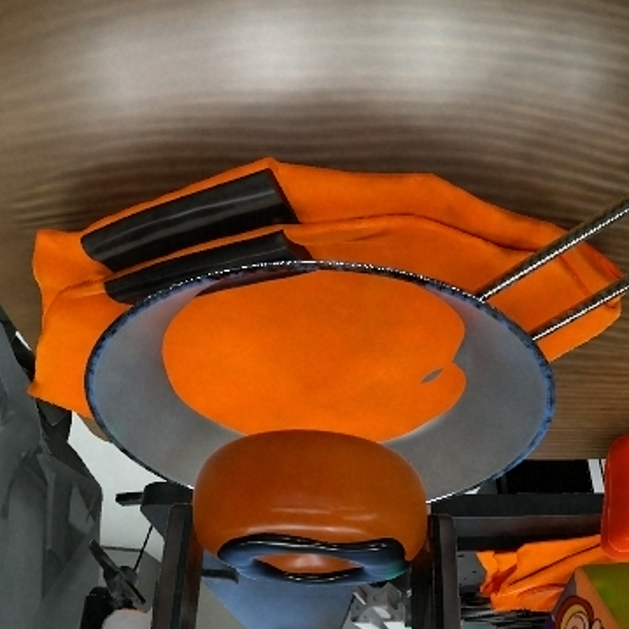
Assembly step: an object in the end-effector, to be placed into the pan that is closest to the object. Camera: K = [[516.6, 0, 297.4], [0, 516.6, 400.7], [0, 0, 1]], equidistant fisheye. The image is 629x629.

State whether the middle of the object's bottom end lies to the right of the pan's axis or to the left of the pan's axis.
left
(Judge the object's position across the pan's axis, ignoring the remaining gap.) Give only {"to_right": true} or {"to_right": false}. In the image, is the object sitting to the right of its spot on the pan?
{"to_right": false}
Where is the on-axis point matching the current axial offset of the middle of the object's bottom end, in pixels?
(316, 482)
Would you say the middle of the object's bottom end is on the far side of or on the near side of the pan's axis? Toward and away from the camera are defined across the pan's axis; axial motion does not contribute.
near side
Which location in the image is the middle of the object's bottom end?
(312, 472)
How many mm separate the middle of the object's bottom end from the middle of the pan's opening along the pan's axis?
14.6 mm
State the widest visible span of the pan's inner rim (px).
452
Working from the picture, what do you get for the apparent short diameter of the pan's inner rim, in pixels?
240
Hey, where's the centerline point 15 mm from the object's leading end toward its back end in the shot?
(309, 526)
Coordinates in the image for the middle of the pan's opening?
(318, 436)
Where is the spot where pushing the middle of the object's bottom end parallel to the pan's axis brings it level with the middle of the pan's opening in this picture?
(314, 425)
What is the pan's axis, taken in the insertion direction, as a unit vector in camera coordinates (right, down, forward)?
[0.06, -0.85, 0.53]
